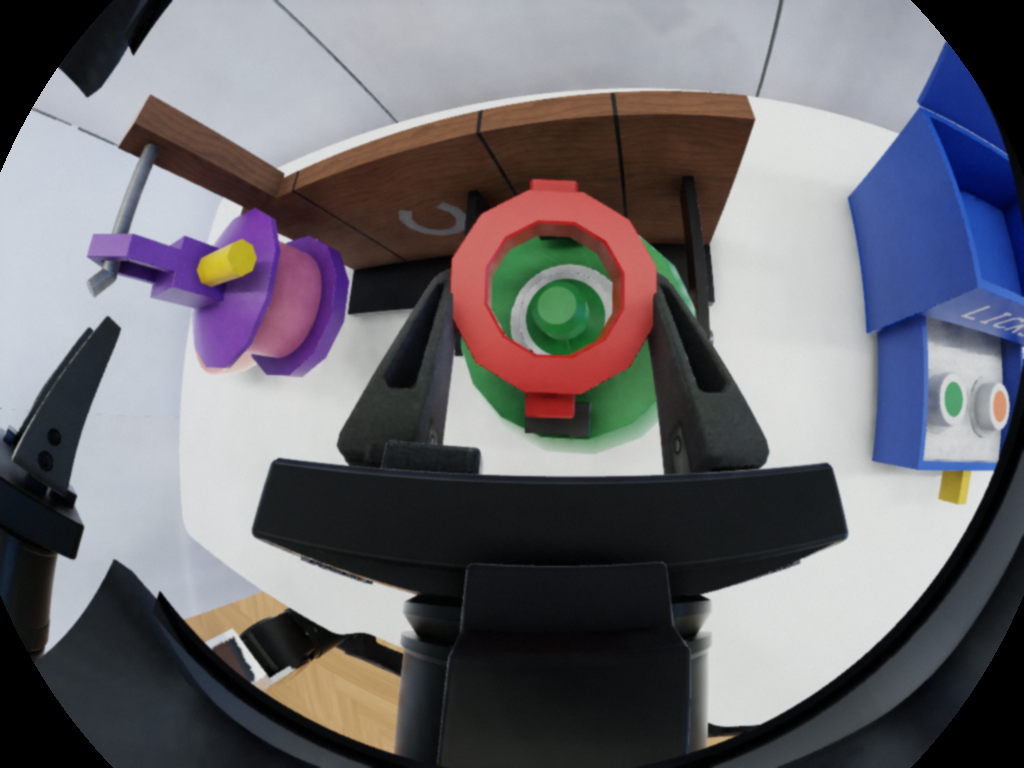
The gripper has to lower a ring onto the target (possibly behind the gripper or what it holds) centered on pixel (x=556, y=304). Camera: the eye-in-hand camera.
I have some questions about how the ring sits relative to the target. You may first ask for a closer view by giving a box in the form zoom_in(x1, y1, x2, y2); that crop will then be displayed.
zoom_in(420, 130, 750, 460)
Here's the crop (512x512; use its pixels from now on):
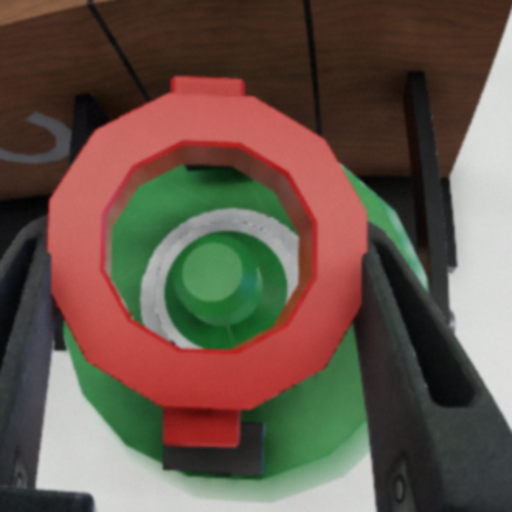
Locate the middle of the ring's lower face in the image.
(205, 255)
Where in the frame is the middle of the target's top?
(212, 271)
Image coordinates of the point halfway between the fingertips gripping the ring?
(206, 232)
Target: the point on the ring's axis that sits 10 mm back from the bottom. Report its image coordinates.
(208, 247)
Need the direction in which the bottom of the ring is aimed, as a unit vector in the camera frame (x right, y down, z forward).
[0.04, -0.08, 1.00]
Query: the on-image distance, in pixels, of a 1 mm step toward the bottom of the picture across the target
4.2
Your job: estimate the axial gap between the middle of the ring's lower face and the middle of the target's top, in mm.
10.3
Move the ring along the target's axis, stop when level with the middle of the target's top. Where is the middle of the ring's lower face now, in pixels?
(214, 268)
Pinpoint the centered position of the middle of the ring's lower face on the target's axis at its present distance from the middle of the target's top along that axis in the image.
(203, 258)
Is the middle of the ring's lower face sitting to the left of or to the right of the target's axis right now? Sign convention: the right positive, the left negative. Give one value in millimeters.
0.5
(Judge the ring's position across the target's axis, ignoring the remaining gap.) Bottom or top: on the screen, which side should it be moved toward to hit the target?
bottom
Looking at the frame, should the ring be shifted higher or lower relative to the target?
Lower
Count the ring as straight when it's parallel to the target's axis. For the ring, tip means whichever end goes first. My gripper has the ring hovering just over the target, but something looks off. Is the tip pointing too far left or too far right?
Too far left.
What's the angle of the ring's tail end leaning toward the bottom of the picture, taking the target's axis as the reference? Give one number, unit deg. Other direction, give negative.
9
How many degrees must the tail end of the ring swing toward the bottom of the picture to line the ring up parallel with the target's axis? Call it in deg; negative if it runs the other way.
-9
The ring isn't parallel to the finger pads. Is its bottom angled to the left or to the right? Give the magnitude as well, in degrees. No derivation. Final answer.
1 deg left
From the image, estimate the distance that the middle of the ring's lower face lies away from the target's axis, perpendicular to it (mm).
0.8
